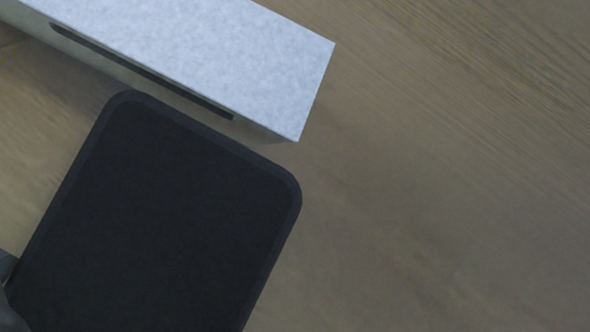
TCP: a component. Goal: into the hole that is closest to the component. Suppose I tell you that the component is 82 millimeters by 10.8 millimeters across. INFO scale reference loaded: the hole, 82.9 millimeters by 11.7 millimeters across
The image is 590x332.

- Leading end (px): x=212, y=129
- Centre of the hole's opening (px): x=141, y=72
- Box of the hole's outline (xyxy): [47, 19, 239, 121]
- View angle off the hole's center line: 77°
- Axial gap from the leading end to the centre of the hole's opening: 8.0 mm
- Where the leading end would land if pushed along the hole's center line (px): x=221, y=111

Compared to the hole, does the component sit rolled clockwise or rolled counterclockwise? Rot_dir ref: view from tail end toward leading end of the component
Counterclockwise

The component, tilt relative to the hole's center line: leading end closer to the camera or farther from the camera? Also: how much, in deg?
Closer, 9°

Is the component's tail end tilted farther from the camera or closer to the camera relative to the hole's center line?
Farther

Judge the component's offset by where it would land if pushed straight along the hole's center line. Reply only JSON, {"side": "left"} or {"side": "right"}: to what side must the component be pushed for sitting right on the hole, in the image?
{"side": "left"}

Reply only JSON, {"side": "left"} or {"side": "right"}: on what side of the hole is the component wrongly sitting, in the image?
{"side": "right"}

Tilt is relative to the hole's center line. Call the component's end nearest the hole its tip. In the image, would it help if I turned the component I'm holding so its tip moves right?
No
